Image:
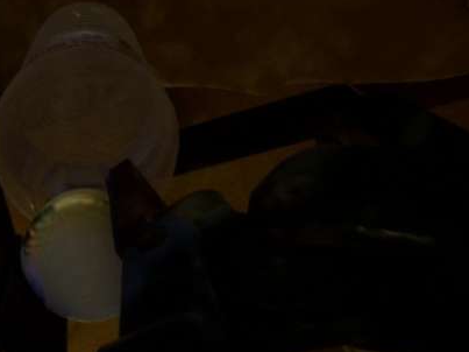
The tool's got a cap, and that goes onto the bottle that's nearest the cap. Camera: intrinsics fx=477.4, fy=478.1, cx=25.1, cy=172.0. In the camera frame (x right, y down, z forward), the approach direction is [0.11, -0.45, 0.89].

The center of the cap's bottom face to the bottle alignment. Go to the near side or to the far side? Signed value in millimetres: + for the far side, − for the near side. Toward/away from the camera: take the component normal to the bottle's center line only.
0

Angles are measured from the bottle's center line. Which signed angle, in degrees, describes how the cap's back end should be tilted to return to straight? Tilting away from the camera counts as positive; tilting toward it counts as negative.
+18.0°

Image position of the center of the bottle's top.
(82, 213)

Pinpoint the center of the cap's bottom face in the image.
(88, 248)

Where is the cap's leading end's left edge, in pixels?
(29, 244)

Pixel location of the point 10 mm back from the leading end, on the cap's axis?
(82, 261)

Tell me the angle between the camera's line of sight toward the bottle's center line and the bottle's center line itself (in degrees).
31.7°

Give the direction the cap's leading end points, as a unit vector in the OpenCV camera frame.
[0.26, -0.15, 0.95]

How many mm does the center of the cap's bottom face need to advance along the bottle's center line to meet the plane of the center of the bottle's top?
15 mm

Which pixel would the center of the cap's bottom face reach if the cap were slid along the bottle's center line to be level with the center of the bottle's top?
(88, 214)
